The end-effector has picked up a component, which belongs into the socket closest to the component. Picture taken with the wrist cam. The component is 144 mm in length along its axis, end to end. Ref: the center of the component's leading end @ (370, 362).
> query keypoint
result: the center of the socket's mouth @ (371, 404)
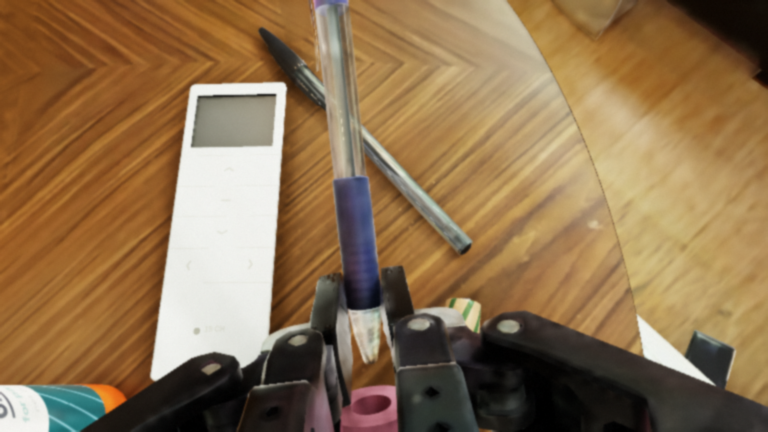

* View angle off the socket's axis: 66°
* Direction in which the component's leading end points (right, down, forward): [0.10, 0.98, 0.16]
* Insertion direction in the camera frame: [0.13, 0.99, 0.08]
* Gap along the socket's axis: 11 mm
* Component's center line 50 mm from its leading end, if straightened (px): (349, 202)
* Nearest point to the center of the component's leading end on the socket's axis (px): (366, 369)
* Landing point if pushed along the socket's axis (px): (375, 396)
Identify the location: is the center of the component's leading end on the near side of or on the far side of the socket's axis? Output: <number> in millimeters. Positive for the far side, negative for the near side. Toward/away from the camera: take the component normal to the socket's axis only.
5
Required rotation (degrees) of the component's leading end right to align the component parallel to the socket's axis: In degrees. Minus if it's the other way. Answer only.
1
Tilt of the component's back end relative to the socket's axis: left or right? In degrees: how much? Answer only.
Right, 1°
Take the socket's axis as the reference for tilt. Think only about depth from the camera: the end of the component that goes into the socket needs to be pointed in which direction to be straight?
Toward the camera
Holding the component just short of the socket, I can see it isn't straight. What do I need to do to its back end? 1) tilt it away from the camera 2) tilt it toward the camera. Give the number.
1
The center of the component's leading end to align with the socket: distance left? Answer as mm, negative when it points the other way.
2
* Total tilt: 5°
